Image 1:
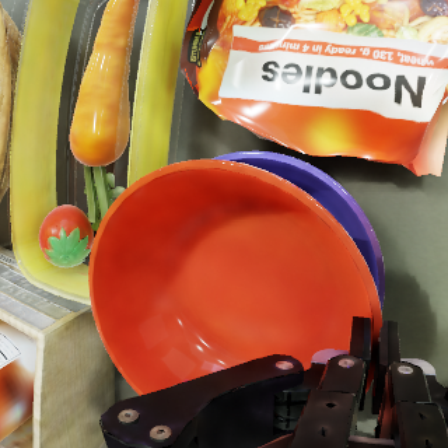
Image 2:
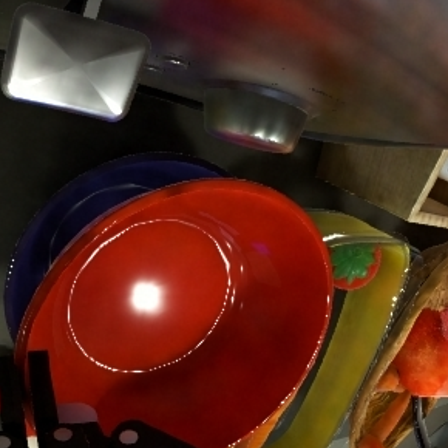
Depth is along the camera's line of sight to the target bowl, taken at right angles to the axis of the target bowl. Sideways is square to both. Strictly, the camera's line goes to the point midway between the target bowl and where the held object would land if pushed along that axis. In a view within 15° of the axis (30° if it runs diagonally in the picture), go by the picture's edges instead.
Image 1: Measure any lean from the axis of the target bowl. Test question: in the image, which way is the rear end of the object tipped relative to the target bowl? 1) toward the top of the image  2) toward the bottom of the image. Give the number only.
2
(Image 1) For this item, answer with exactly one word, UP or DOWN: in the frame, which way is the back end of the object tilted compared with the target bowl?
DOWN
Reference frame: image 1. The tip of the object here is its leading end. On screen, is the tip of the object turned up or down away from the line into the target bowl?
up
